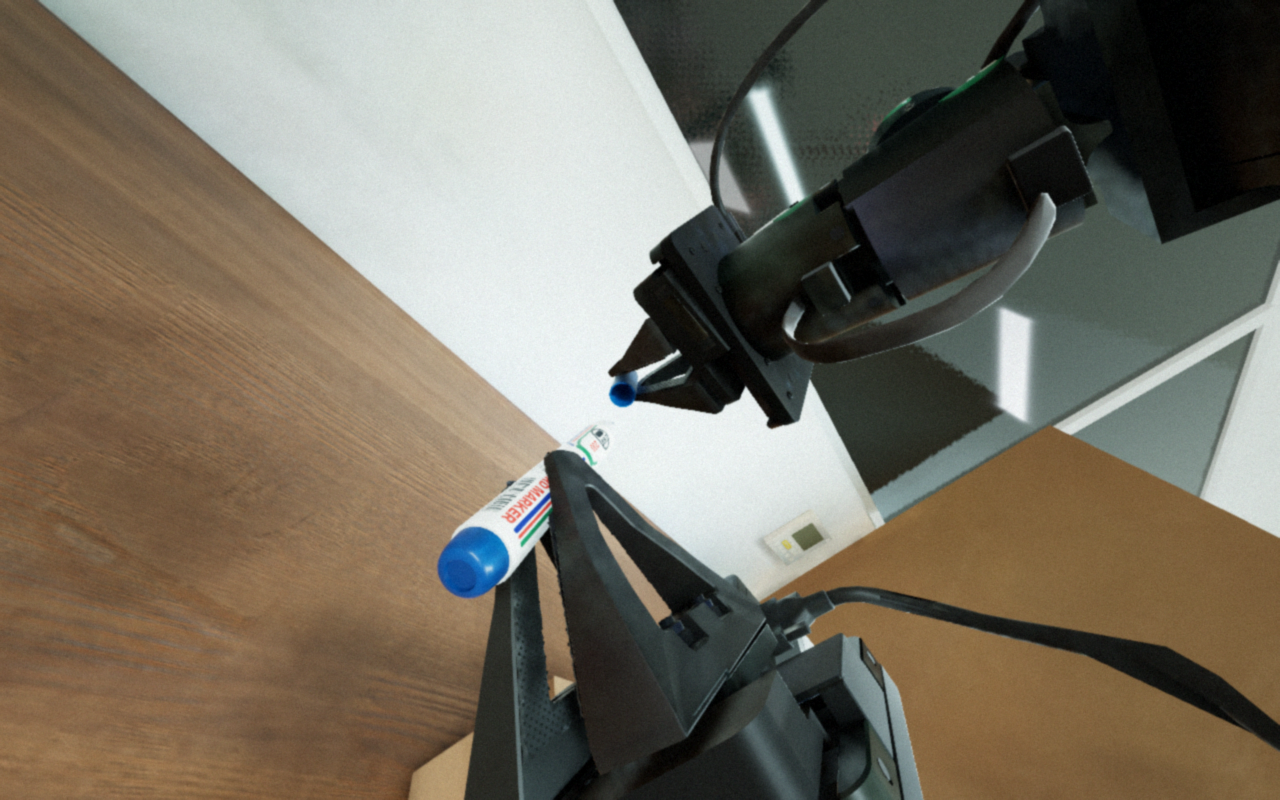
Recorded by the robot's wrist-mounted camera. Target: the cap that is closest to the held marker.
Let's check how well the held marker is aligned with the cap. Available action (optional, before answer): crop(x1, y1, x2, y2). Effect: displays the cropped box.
crop(550, 360, 660, 470)
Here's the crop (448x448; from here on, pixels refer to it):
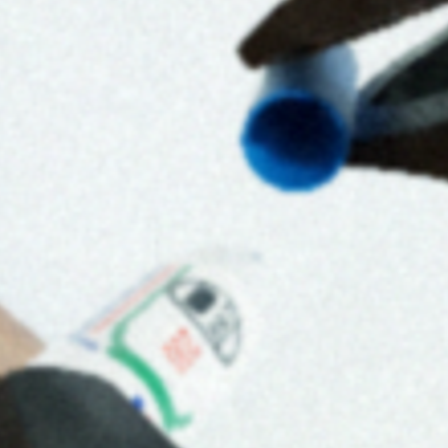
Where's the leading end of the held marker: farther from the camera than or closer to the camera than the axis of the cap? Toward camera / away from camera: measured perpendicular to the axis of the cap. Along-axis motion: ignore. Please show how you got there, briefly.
Leading end at (254,261), cap at (294,142)
Gap along the axis ≈ 25.7 mm
Pushed straight in, it lands at (274,192)
Its miss has a component of 53.2 px farther from the camera
Scale that way ≈ 6.65 px/mm
Offset = 53.2 / 6.65 = 8.0 mm
Answer: Farther
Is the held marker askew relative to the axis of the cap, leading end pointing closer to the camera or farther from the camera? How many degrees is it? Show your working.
Leading end at (254,261)
30 mm back along its center line: (186,328)
If it were straight, that would be at (224,364)
The difference has a component of 22.7 px closer to the camera
At about 8.21 px/mm, that's 22.7 / 8.21 = 2.8 mm
Its tail end leans asin(2.8 / 30) = 5° that way, so its leading end points farther from the camera
Answer: 5 deg farther
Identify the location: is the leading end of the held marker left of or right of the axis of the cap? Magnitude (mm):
0.9 mm left
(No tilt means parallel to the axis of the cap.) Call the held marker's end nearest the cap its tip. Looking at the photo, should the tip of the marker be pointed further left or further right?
It should be pointed further left.
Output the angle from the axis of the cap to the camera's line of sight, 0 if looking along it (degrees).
19
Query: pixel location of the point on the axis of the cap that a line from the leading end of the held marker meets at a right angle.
(277,206)
